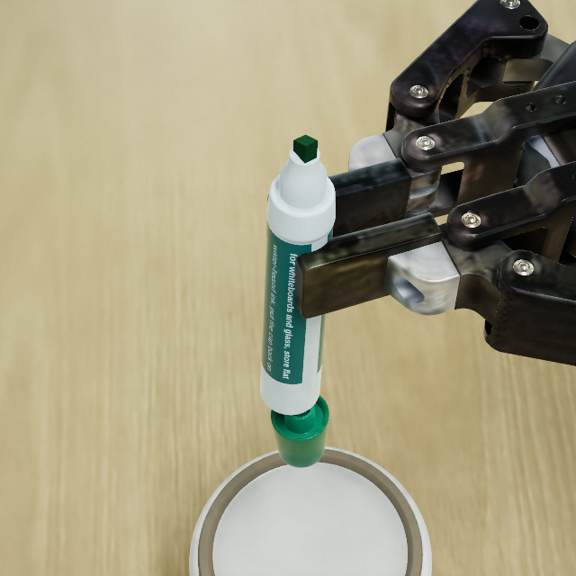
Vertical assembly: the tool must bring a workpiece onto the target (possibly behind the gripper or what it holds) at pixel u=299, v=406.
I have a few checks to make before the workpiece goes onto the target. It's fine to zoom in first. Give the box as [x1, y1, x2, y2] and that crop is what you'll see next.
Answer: [220, 330, 360, 470]
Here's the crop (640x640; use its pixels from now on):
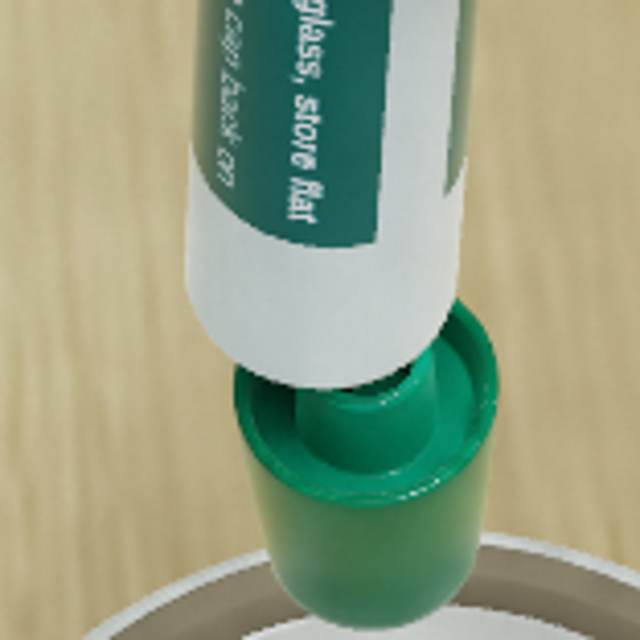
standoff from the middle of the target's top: 13 mm
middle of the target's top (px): (364, 348)
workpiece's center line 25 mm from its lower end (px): (333, 66)
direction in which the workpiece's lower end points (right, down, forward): [-0.03, 0.59, 0.81]
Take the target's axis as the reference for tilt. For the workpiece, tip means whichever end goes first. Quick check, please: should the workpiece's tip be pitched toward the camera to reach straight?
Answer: No
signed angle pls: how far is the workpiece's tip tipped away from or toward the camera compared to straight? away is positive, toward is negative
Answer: -2°
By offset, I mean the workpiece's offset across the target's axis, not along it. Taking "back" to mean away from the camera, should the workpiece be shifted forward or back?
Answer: back
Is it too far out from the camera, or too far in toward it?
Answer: Too far in toward the camera, 2 mm.
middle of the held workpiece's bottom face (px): (320, 274)
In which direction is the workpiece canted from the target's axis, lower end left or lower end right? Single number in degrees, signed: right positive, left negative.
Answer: -4
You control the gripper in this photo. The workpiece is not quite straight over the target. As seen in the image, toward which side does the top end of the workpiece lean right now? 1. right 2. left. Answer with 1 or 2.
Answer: 1
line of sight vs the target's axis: 29 degrees
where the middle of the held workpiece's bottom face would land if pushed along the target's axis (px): (325, 370)
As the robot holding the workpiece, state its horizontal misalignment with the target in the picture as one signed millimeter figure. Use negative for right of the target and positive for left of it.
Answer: +3 mm
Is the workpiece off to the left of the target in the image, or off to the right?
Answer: It's off to the left.
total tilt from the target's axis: 4 degrees
